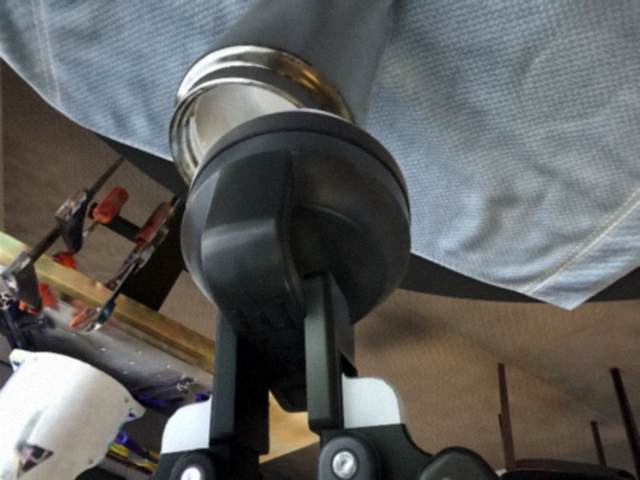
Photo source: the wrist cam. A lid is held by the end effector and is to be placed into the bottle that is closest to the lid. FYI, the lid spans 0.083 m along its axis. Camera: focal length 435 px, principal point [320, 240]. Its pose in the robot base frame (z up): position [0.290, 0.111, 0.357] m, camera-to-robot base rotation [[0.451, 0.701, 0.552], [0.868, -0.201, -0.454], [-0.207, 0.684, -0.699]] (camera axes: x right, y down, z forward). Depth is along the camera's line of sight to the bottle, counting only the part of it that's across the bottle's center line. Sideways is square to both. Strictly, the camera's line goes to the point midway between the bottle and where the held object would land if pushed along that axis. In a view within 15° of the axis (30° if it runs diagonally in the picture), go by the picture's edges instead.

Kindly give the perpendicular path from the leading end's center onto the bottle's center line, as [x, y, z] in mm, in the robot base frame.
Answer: [-13.2, -20.5, 0.0]
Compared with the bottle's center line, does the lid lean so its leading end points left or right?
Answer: Left
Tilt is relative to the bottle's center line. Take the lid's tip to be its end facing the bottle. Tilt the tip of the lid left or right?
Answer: Right
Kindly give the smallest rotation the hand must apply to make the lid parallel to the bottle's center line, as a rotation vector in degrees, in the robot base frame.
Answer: [13, 2, 0]
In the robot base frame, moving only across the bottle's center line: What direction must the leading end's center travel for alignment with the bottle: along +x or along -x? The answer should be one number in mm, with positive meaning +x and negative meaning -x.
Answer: -13.2
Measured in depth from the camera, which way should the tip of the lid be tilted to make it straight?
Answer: Toward the camera
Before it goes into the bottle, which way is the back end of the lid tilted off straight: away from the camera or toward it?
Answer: The back end is tilted 11° toward the camera.
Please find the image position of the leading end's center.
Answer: [302, 190]
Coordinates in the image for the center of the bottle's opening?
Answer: [251, 164]
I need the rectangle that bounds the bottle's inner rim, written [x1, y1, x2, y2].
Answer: [172, 85, 333, 226]
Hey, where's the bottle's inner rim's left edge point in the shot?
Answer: [172, 125]
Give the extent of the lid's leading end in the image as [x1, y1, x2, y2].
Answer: [217, 108, 387, 254]
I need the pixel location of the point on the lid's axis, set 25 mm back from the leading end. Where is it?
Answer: [298, 225]
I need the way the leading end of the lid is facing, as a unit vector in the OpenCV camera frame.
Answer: [0.02, -0.60, 0.80]
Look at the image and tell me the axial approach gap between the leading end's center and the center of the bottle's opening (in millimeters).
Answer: 9.6 mm
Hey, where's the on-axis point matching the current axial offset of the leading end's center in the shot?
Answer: [244, 177]
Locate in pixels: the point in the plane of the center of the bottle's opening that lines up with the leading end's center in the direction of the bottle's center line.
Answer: [308, 176]
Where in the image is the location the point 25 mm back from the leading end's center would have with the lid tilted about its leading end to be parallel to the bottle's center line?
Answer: [286, 231]
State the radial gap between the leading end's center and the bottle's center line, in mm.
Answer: 24.4 mm
